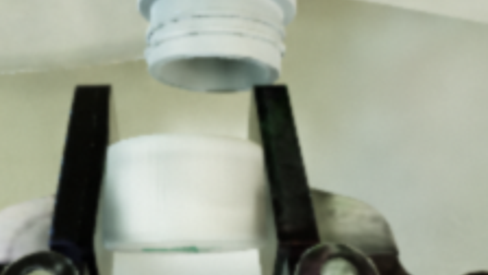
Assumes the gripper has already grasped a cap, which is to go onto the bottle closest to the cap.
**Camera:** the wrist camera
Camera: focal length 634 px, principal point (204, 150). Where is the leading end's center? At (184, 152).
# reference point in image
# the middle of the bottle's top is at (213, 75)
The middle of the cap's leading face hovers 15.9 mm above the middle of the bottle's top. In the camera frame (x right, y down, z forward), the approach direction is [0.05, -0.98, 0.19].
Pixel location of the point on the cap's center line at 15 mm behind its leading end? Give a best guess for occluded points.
(185, 235)

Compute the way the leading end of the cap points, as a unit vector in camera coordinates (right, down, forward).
[-0.02, -0.97, 0.23]

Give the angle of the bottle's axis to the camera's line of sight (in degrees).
72 degrees

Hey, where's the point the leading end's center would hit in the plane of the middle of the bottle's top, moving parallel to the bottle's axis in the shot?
(188, 68)

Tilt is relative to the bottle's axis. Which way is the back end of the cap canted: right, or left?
It's canted right.

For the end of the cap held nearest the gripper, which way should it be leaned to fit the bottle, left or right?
left

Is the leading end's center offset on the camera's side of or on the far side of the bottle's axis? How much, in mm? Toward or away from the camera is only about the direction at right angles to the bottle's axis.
camera's side, 3.8 mm
